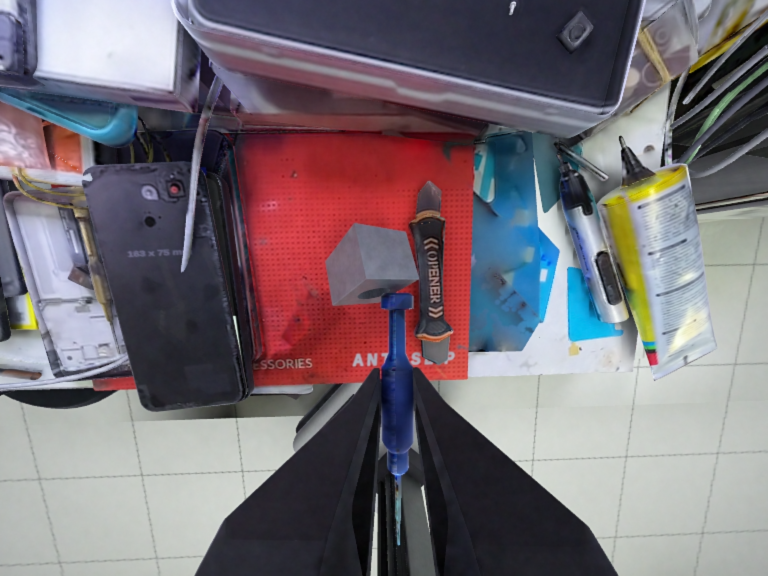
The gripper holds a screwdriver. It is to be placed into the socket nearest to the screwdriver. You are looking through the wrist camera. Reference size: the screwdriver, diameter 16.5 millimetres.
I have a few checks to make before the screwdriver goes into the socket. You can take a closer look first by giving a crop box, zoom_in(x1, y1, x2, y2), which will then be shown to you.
zoom_in(310, 220, 500, 410)
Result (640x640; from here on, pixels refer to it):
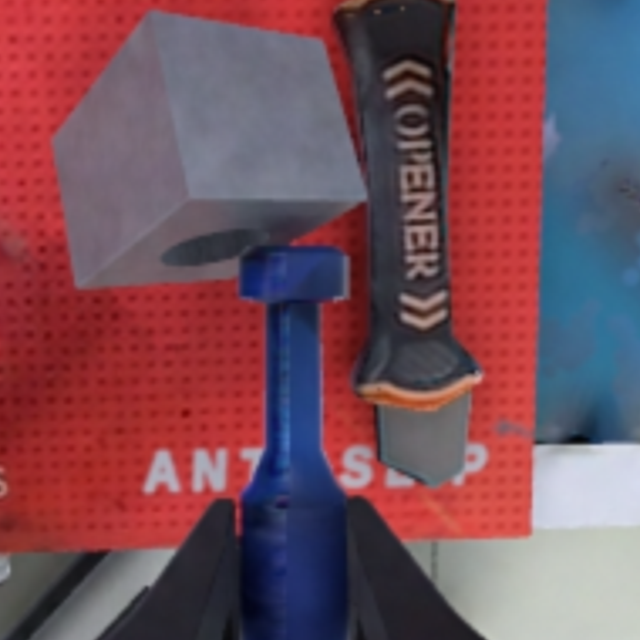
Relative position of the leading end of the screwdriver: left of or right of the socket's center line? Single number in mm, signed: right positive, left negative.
+11.7
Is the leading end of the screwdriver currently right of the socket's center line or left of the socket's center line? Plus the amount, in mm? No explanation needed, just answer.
11.7 mm right
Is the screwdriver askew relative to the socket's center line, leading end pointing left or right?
right
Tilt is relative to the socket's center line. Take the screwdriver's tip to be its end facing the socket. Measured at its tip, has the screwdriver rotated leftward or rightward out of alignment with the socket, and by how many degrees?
Rightward, 13°
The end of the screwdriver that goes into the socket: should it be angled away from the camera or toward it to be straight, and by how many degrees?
Away from the camera, 11°
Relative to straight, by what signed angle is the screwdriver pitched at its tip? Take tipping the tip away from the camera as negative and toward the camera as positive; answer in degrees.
+11°
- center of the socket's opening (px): [214, 248]
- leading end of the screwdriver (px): [292, 247]
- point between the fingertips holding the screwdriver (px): [290, 529]
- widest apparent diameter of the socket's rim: 111 px
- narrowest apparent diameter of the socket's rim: 29 px
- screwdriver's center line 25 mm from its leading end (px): [293, 415]
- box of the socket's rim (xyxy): [159, 229, 268, 266]
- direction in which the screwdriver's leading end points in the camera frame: [0.00, -1.00, 0.09]
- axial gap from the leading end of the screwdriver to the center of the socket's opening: 3.2 mm
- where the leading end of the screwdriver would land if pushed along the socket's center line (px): [287, 228]
